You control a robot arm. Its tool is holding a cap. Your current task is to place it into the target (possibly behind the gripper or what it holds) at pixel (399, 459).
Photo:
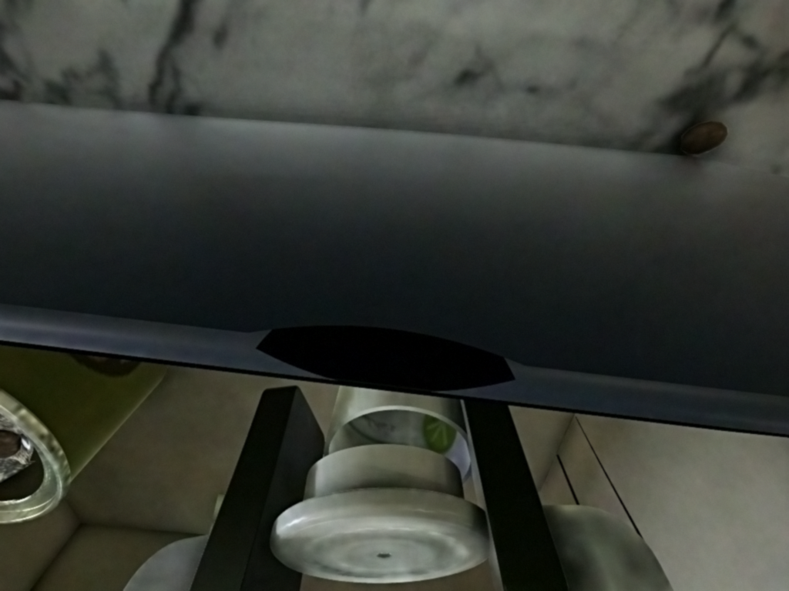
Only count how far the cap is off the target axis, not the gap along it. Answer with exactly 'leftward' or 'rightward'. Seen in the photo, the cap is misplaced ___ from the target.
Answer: leftward

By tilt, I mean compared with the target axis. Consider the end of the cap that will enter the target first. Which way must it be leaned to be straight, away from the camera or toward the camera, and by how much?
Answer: Away from the camera, 9.8°

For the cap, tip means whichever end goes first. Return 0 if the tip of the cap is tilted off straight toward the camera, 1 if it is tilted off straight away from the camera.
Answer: 0

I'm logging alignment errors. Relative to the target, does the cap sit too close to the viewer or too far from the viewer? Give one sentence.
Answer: It sits too close to the viewer.

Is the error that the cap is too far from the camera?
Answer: No

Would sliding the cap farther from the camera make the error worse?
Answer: No

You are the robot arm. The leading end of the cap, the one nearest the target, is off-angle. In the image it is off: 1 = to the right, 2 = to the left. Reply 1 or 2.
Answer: 2

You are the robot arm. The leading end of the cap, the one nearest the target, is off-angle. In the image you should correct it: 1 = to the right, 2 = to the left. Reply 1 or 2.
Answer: 1

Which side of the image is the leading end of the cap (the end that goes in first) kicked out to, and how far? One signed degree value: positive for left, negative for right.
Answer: 4.0°
